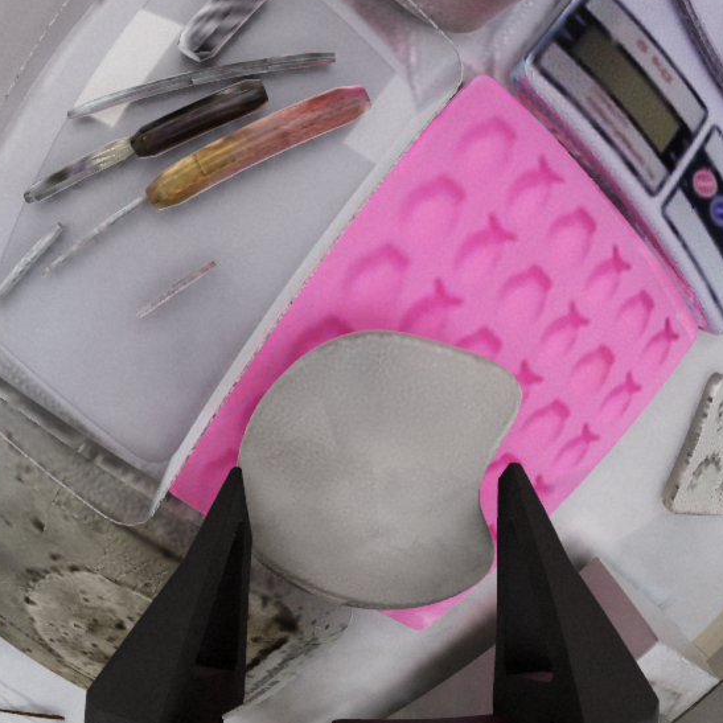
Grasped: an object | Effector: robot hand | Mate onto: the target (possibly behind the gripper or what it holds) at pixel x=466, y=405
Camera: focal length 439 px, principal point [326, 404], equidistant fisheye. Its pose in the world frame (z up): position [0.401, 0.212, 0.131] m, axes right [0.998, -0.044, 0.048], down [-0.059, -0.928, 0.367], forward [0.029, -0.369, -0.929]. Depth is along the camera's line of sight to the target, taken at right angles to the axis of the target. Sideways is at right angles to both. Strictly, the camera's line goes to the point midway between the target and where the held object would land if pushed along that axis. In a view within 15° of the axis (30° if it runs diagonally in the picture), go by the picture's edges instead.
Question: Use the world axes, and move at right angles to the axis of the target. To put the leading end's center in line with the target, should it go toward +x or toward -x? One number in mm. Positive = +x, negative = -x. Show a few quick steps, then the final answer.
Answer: Move to the right ≈ 36.2 mm, along [0.87, 0.50, 0.00]
Move away from the viewer ≈ 6.0 mm, along [0.50, -0.87, 0.00]
x: 36.2 × 0.87 + 6.0 × 0.5 = 34.5 mm
So: 34.5

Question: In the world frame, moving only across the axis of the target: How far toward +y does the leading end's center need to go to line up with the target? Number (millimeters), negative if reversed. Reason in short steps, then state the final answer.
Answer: Move to the right ≈ 36.2 mm, along [0.87, 0.50, 0.00]
Move away from the viewer ≈ 6.0 mm, along [0.50, -0.87, 0.00]
y: 36.2 × 0.5 + 6.0 × -0.87 = 12.9 mm
So: 12.9

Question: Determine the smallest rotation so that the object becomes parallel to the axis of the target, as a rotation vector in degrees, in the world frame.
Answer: [-1, 9, 0]

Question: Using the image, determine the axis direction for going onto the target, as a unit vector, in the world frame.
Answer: [0.00, 0.00, -1.00]

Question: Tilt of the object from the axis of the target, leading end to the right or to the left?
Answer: right

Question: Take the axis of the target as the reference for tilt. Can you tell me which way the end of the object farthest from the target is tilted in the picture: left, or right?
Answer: Left

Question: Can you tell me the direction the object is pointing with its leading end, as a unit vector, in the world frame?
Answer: [0.15, 0.02, -0.99]
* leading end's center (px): [385, 485]
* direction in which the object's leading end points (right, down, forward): [0.10, -0.39, 0.92]
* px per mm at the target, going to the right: 2.8
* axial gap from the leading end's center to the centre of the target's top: 27.5 mm
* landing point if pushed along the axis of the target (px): [372, 444]
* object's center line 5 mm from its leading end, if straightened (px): [387, 494]
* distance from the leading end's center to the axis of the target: 36.7 mm
